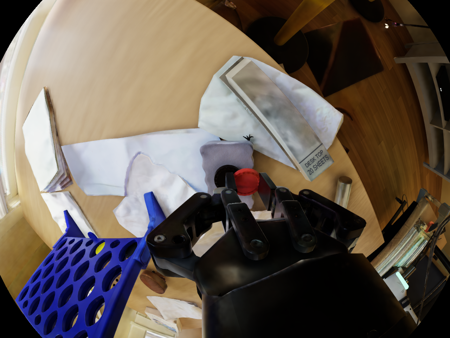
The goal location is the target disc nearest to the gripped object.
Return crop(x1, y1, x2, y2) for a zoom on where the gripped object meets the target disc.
crop(190, 130, 300, 240)
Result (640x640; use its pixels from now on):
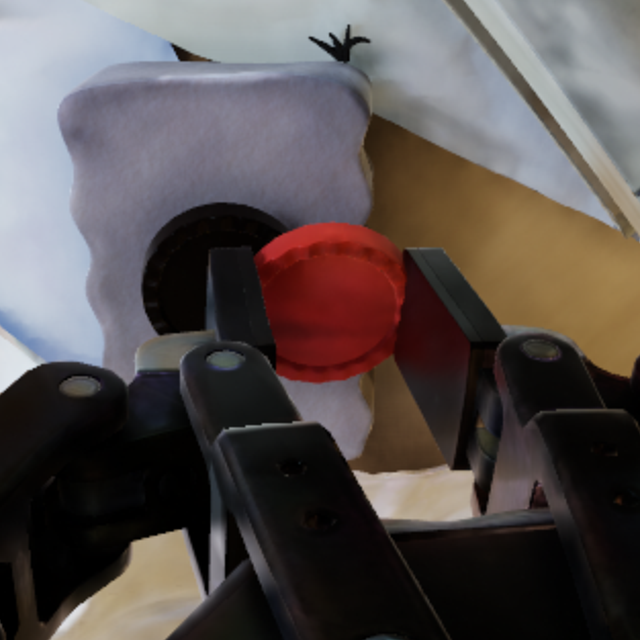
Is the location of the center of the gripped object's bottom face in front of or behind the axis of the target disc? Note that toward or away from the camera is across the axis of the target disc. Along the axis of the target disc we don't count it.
in front
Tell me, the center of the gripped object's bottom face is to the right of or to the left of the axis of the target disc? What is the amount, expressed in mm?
17.6 mm right
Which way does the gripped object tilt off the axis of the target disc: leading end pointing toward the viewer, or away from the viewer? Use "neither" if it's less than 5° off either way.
toward
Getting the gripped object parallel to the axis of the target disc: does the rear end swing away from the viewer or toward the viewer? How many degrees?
11° toward
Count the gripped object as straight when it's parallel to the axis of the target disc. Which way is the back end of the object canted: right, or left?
It's canted right.
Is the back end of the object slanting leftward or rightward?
It slants rightward.
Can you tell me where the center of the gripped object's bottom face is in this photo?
(325, 294)
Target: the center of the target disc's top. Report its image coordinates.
(227, 295)
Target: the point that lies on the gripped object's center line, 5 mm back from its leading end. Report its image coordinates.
(330, 312)
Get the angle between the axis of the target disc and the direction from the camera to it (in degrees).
27
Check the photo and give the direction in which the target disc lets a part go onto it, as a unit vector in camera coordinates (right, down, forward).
[0.04, -0.39, 0.92]
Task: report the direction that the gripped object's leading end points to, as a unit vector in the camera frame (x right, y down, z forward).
[-0.06, -0.55, 0.83]
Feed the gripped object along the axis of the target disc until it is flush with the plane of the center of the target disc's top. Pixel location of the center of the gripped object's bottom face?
(323, 281)
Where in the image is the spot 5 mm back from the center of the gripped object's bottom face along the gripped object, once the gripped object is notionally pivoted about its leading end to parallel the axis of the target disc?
(327, 308)
